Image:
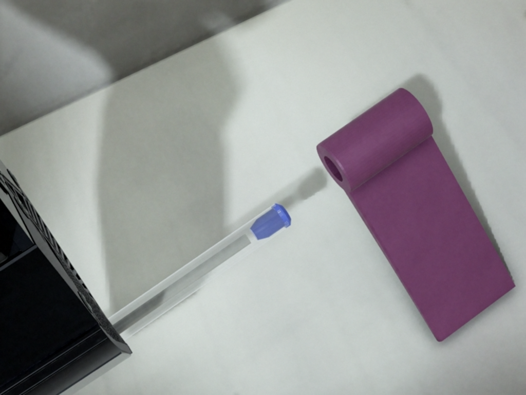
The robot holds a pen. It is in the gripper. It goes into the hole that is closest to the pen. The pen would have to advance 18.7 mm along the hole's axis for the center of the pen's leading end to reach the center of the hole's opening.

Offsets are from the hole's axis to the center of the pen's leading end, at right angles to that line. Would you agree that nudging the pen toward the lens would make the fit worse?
Yes
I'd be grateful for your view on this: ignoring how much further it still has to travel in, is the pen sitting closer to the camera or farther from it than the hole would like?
closer
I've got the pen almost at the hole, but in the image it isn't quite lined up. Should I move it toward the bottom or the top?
top
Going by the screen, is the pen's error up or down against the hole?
The error is down on the screen.
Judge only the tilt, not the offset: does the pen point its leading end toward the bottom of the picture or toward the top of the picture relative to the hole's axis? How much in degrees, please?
0°
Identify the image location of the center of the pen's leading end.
[285, 212]
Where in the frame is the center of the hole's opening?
[333, 168]
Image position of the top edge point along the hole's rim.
[324, 155]
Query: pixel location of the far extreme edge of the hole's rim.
[330, 170]
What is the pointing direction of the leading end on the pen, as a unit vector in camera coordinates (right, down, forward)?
[0.82, -0.56, 0.12]
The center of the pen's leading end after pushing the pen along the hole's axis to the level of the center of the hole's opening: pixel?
[339, 174]
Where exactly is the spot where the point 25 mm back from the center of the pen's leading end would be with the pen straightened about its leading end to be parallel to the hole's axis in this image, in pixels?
[212, 263]
